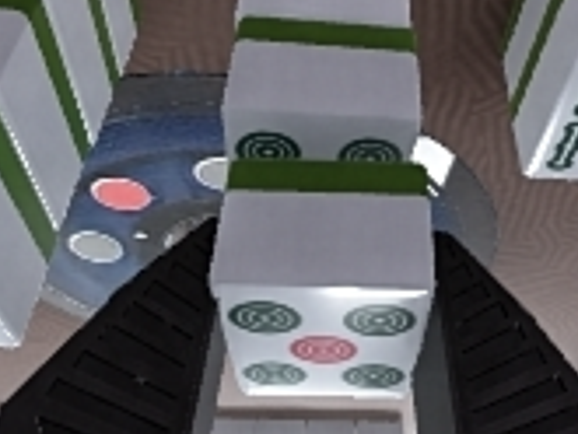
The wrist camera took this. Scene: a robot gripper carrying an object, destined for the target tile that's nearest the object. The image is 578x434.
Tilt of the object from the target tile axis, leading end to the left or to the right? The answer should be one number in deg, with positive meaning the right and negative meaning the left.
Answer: 0.6

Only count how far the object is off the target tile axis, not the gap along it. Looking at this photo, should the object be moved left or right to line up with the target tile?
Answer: It should be moved left.

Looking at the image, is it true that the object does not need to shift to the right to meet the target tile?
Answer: Yes

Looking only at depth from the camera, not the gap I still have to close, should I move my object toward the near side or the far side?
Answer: Toward the near side.

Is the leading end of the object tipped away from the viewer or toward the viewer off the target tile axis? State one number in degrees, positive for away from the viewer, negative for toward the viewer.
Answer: 0.8

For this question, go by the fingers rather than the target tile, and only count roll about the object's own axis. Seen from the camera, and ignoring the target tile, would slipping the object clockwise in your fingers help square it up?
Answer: Yes

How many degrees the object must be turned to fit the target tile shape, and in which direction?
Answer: 4.0° clockwise

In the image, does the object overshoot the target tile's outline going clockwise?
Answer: No.

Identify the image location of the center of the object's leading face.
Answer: (330, 230)

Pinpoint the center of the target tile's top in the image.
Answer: (316, 193)

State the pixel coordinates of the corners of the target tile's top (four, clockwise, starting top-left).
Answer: (219, 106), (425, 120), (388, 257), (232, 249)

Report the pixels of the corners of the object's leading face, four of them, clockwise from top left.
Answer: (229, 153), (429, 158), (407, 288), (254, 285)

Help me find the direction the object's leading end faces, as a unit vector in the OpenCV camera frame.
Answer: [0.01, -0.73, 0.68]

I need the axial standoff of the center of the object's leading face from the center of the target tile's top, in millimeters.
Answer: 4.1 mm

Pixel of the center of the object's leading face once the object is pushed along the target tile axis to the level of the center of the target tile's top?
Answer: (331, 213)

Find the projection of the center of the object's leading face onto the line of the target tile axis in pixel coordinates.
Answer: (315, 210)

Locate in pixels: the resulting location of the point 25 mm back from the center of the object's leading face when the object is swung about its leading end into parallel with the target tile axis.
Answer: (325, 350)

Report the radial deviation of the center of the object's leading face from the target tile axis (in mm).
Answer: 8.0 mm
